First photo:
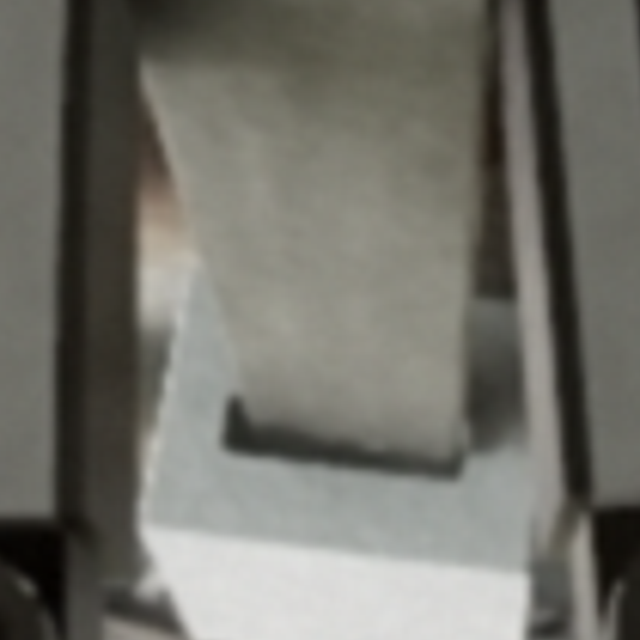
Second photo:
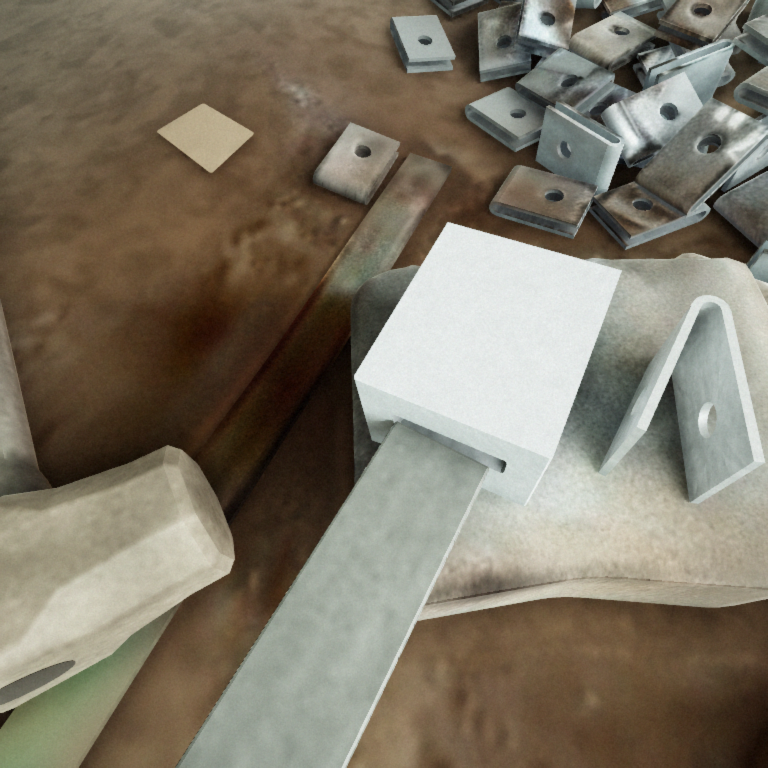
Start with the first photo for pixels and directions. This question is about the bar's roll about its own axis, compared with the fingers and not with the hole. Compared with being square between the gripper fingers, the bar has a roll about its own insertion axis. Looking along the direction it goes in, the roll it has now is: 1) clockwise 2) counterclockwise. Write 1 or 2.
1

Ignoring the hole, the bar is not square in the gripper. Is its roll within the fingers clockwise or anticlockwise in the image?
Clockwise

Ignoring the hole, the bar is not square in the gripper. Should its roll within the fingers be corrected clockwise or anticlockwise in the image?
Anticlockwise

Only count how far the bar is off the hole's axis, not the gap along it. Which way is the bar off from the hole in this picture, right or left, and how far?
Right, 2 mm

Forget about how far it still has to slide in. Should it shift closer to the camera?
Yes

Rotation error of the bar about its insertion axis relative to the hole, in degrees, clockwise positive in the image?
+4.2

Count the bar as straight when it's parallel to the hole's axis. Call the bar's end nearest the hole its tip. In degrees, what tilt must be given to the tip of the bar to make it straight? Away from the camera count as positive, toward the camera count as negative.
-6.8°

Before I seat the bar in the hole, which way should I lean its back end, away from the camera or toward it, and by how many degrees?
Away from the camera, by 6.8 degrees.
